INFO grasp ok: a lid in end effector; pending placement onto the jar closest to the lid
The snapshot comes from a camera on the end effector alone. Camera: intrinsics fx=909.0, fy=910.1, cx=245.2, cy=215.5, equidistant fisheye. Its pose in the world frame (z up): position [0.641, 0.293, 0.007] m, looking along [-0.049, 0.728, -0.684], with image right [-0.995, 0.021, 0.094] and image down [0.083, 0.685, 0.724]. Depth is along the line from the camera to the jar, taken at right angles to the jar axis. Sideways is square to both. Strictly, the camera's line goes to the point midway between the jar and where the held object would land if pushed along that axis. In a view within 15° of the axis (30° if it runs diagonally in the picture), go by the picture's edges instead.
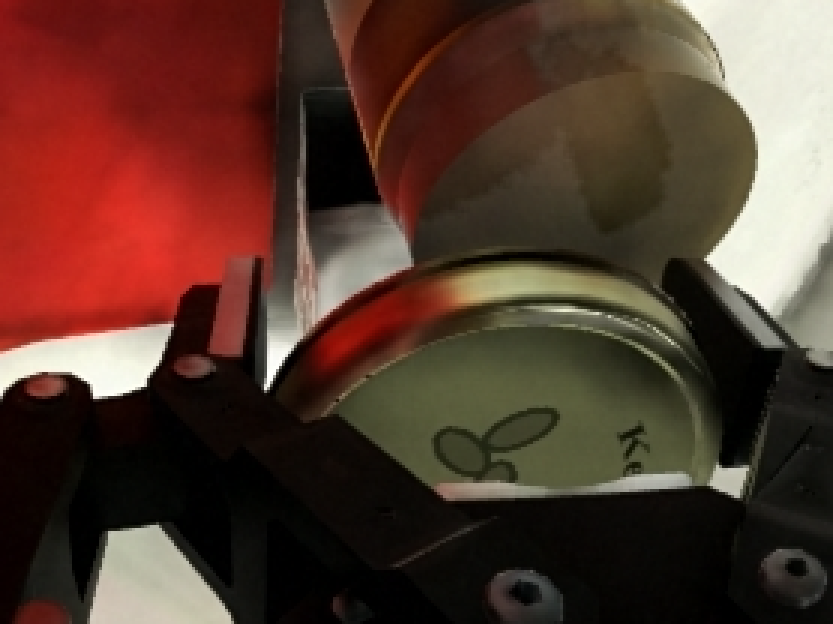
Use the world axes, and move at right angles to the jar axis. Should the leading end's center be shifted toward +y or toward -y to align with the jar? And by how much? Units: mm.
13.5 mm -y
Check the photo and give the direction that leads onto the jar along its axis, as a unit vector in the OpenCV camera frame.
[-0.09, -0.72, 0.68]
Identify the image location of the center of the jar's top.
[592, 220]
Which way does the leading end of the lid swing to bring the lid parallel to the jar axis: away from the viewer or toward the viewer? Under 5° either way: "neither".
toward
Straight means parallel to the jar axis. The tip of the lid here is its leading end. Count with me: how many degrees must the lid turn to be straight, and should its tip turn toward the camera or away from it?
19 degrees, toward the camera.
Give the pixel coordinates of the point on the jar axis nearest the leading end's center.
[660, 376]
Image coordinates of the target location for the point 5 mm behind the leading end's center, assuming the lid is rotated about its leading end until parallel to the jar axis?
[495, 471]
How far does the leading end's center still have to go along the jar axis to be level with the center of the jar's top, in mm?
33.6 mm
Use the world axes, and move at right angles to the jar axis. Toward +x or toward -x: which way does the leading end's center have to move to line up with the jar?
-x
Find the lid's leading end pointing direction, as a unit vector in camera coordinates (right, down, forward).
[0.04, -0.49, 0.87]
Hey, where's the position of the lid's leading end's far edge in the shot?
[543, 570]
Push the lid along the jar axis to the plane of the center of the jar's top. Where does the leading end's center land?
[442, 283]
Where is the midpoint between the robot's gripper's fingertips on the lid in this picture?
[462, 288]
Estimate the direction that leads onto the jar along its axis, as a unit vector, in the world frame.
[0.00, 0.00, -1.00]
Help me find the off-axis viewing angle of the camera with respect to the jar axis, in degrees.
53
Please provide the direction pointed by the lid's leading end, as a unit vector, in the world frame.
[-0.13, 0.30, -0.95]
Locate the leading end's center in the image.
[487, 444]
